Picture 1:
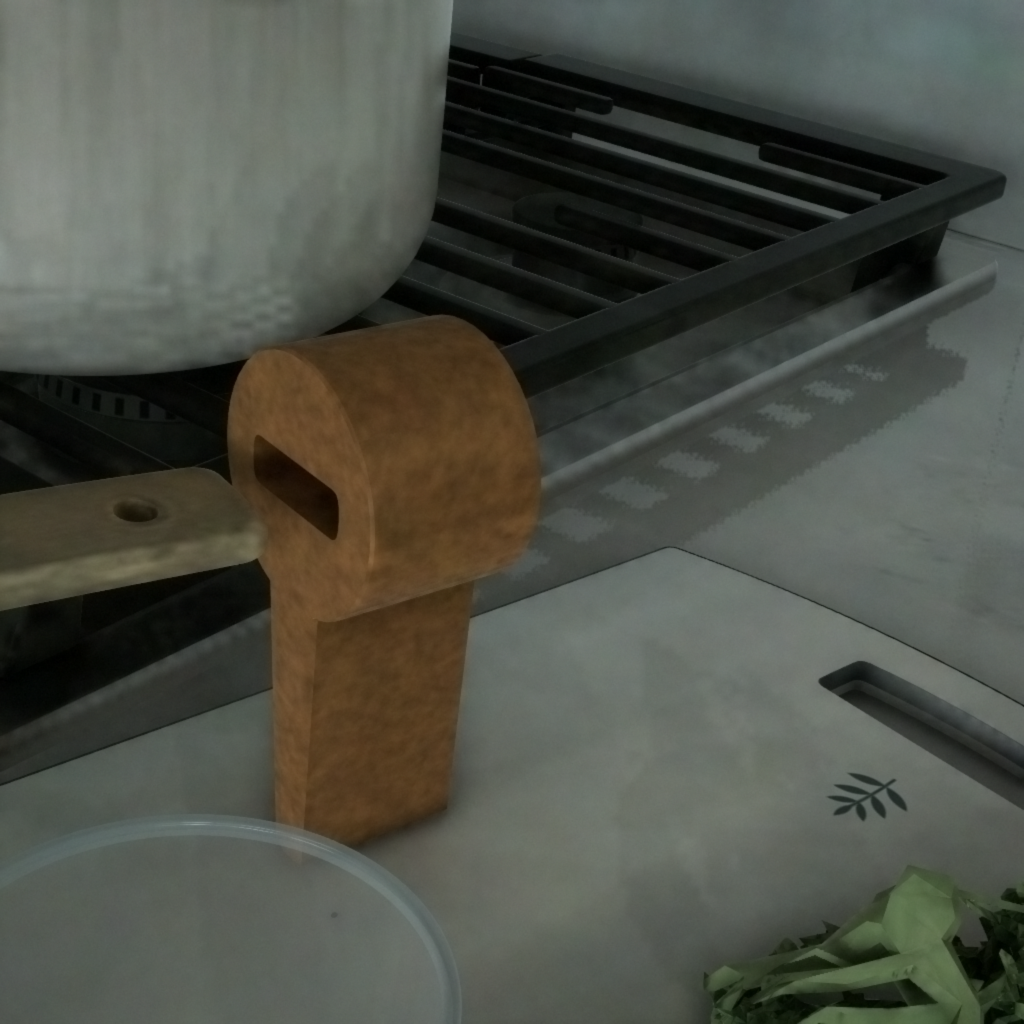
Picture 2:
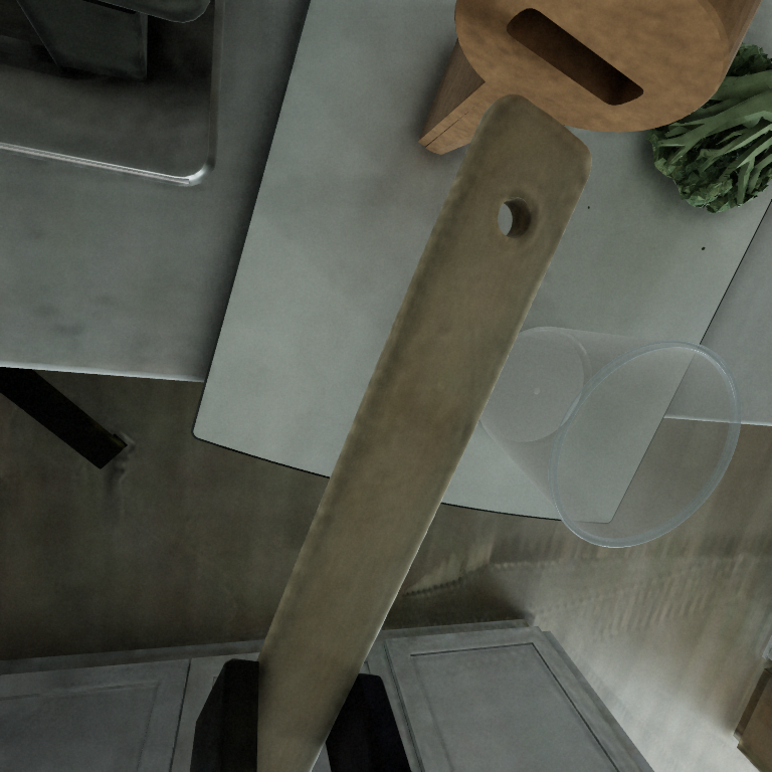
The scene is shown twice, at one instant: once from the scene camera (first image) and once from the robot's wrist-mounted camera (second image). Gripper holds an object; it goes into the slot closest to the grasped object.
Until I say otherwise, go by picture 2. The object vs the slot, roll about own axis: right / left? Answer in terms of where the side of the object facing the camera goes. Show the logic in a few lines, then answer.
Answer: Across its leading end, its midline runs from (507, 88) to (587, 150)
Matched to the slot, that would run from (505, 90) to (589, 149)
So it's rolled about 3° right
Answer: right
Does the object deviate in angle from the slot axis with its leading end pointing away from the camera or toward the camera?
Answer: away
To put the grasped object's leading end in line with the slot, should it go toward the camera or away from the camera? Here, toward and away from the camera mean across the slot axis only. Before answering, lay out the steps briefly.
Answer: Picture 2: leading end at (549, 121), slot at (575, 61)
Picture 1: leading end at (245, 509), slot at (294, 486)
Let g be the gap along the axis, d the offset away from picture 2's camera, and s the offset to the right in picture 2
s ≈ -0.1 mm
In picture 2 it looks 9.8 mm out along the axis: 0.87 g + 0.49 d = 9.8
In picture 1 it looks 1.8 mm across the axis (down is positive): 1.0 d + 0.08 s = 1.8
Solving: g = 10.2 mm, d = 1.8 mm
Answer: toward
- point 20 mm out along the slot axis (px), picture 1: (192, 511)
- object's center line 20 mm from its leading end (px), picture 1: (136, 527)
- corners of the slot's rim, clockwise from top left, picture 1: (253, 430), (339, 495), (337, 545), (253, 478)
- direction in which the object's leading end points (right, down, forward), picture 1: [0.81, -0.16, 0.56]
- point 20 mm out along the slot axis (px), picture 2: (529, 167)
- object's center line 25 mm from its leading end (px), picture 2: (495, 242)
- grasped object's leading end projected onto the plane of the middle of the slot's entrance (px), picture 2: (572, 66)
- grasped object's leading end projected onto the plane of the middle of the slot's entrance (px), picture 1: (296, 496)
